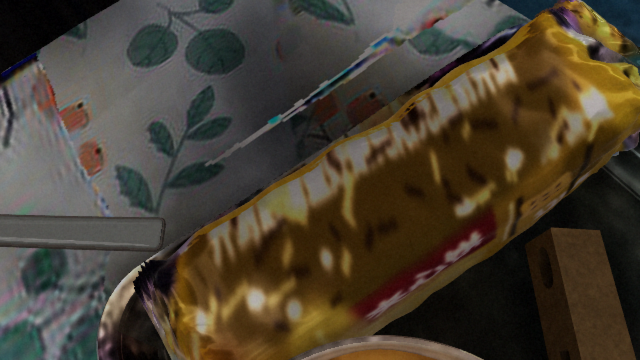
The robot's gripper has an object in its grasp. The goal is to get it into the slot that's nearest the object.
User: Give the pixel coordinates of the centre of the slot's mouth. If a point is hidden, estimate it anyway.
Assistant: [545, 267]
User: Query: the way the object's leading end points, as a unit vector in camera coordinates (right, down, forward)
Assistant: [1.00, 0.04, 0.08]
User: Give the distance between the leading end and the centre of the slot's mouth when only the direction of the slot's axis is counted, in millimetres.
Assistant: 131.4 mm
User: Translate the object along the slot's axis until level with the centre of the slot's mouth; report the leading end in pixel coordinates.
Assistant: [530, 252]
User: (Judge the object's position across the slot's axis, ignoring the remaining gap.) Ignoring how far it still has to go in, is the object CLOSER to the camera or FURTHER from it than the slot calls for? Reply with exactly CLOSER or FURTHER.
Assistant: FURTHER
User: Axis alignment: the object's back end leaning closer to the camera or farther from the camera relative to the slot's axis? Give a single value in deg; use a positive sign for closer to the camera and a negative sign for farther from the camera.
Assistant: -5
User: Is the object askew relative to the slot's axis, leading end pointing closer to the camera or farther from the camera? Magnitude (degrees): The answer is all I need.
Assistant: closer, 5°
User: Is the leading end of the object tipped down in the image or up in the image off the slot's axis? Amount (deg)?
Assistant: up, 1°
